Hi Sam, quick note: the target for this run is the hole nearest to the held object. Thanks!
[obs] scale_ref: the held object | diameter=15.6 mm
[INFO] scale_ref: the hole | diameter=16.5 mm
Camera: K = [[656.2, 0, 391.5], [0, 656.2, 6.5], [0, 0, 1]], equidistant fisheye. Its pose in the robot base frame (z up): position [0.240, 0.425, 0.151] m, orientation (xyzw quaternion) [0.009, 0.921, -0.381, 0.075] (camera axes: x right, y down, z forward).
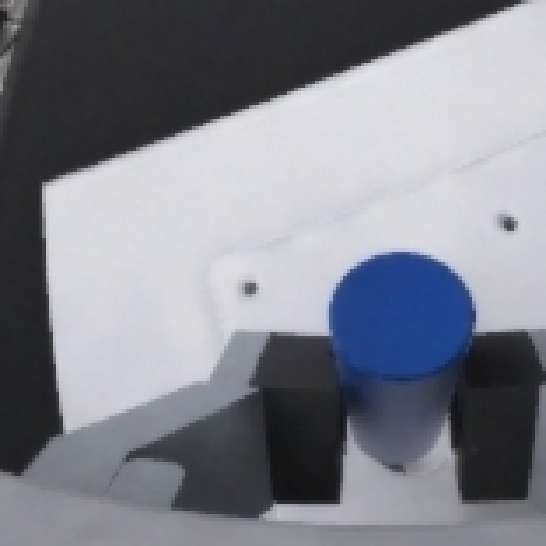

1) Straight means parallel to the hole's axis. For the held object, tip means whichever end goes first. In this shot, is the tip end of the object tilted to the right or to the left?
It's tilted to the left.

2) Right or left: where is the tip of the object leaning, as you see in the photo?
left

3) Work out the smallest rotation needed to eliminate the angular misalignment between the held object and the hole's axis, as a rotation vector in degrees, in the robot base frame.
[-6, 9, 0]

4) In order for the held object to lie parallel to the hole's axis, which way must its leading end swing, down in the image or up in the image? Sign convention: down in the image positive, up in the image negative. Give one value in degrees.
-5.2

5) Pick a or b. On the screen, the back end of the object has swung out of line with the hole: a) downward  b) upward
b

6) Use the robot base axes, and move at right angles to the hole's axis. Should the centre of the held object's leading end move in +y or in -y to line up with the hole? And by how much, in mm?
-y, 0.5 mm

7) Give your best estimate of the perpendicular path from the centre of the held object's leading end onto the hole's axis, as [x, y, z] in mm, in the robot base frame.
[0.1, -0.5, 0.0]

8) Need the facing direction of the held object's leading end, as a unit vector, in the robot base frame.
[0.15, 0.10, -0.98]

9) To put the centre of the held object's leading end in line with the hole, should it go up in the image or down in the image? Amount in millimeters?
Up, 0.5 mm

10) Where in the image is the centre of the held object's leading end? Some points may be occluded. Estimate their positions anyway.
x=395, y=422

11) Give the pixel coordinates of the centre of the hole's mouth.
x=411, y=436

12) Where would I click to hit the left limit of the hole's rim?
x=369, y=436

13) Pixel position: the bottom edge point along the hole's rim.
x=411, y=475

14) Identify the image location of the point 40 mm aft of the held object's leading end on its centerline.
x=400, y=342

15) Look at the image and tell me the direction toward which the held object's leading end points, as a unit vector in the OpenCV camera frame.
[-0.01, 0.77, 0.64]

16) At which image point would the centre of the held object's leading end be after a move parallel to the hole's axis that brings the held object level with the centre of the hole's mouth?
x=411, y=438

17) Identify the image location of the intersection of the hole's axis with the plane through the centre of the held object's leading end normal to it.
x=395, y=420
